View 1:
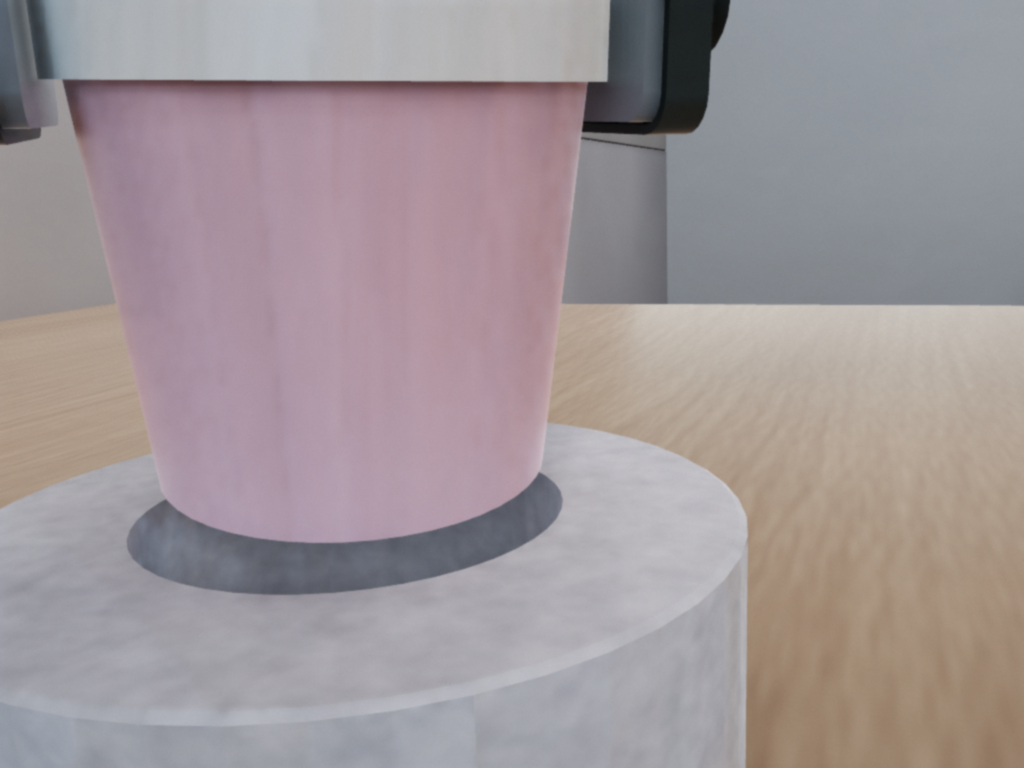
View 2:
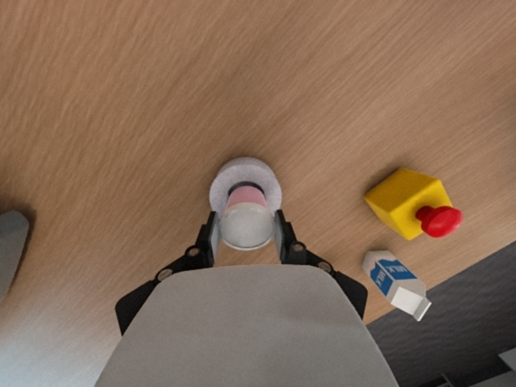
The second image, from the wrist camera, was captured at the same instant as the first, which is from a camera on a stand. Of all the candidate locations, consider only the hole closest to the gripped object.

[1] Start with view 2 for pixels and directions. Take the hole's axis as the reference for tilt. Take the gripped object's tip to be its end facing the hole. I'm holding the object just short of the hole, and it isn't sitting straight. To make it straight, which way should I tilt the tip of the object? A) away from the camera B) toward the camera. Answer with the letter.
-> A

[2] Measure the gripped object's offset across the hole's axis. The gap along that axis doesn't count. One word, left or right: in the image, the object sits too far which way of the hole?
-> right
